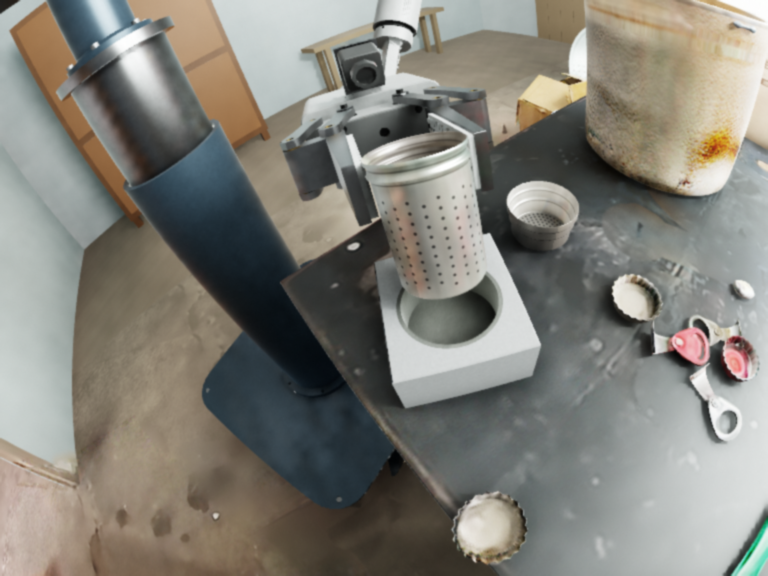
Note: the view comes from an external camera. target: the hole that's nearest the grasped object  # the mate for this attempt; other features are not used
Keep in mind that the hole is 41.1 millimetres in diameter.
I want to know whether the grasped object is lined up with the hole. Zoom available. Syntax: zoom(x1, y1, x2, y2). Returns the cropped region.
zoom(350, 110, 710, 470)
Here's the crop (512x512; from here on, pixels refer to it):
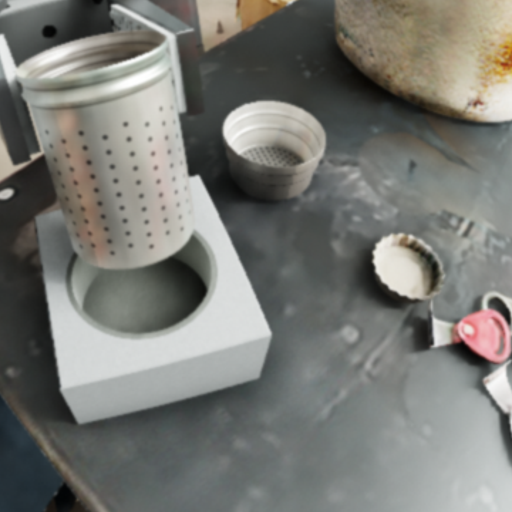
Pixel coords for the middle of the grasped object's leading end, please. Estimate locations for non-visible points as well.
(133, 233)
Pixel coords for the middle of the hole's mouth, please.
(140, 271)
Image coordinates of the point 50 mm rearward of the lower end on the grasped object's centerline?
(93, 66)
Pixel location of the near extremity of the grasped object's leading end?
(138, 271)
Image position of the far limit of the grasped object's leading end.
(129, 203)
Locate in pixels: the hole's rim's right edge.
(210, 260)
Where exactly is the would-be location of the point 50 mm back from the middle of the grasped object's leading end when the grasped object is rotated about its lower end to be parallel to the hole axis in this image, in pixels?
(108, 86)
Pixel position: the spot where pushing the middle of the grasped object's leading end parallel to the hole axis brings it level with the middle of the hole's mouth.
(136, 251)
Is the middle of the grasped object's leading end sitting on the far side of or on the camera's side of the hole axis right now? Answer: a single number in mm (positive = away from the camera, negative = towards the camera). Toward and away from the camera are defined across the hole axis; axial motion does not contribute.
8
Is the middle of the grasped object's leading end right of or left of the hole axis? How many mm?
0 mm
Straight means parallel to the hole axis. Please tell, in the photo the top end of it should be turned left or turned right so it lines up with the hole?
right
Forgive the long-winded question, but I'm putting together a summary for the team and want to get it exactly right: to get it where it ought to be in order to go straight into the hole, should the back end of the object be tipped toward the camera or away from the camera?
Toward
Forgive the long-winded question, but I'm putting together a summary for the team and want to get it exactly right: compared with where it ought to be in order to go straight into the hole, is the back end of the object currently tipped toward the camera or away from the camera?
Away
